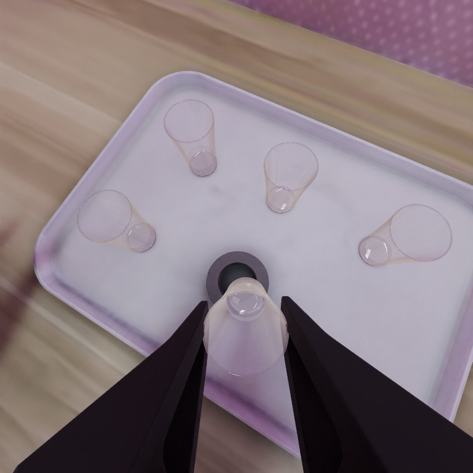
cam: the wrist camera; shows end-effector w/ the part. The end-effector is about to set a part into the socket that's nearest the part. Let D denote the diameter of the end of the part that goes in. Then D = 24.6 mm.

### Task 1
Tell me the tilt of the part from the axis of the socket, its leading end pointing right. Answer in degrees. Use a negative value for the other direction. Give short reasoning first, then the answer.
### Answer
Leading end at (245, 296)
50 mm back along its center line: (244, 329)
If it were straight, that would be at (244, 293)
The difference has a component of 0.1 px right
At about 2.47 px/mm, that's 0.1 / 2.47 = 0.0 mm
Its top leans asin(0.0 / 50) = 0° that way
Answer: 0
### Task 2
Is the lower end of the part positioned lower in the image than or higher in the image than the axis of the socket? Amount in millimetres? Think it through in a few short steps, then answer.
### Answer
Leading end at (245, 296), socket at (237, 281)
Gap along the axis ≈ 9.2 mm
Pushed straight in, it lands at (246, 296)
Its miss has a component of 14.8 px down in the image
Scale that way ≈ 1.59 px/mm
Offset = 14.8 / 1.59 = 9.3 mm
Answer: 9.3 mm lower
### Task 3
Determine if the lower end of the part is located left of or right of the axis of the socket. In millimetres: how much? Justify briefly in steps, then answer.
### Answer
Leading end at (245, 296), socket at (237, 281)
Gap along the axis ≈ 9.2 mm
Pushed straight in, it lands at (246, 296)
Its miss has a component of 8.7 px right
Scale that way ≈ 1.56 px/mm
Offset = 8.7 / 1.56 = 5.6 mm
Answer: 5.6 mm right
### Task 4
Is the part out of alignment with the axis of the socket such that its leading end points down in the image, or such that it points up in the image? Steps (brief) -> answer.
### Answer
Leading end at (245, 296)
50 mm back along its center line: (244, 329)
If it were straight, that would be at (244, 293)
The difference has a component of 36.4 px down in the image
At about 2.57 px/mm, that's 36.4 / 2.57 = 14.2 mm
Its top leans asin(14.2 / 50) = 16° that way, so its leading end points up in the image
Answer: up
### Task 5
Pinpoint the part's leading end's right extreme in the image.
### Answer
(265, 296)
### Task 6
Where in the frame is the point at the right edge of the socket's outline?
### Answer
(257, 281)
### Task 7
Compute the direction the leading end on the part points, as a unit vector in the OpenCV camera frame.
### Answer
[0.05, -0.03, 1.00]
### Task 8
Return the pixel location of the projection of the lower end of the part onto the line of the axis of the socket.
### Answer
(236, 280)
